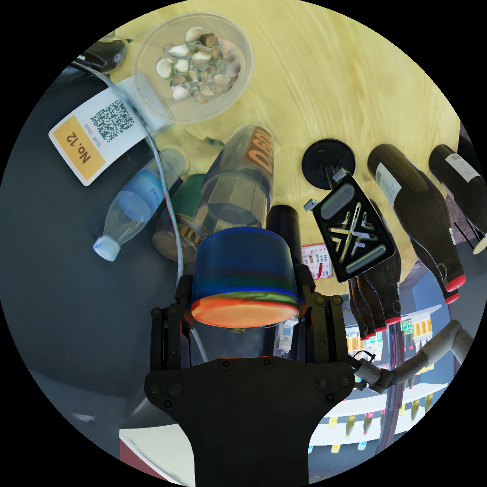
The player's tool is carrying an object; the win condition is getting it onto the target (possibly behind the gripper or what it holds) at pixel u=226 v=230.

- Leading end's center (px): (242, 258)
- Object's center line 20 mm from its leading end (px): (244, 286)
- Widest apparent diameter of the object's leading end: 94 px
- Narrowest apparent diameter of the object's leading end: 53 px
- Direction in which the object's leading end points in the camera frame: [-0.04, -0.79, 0.62]
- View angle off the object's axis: 57°
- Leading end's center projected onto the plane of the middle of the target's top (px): (246, 235)
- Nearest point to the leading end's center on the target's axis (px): (220, 253)

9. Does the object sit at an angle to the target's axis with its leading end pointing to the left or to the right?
Left

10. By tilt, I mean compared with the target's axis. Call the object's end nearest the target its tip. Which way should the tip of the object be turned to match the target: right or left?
Right

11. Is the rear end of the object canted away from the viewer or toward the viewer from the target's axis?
Toward

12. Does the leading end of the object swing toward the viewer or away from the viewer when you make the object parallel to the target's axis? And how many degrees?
3° toward
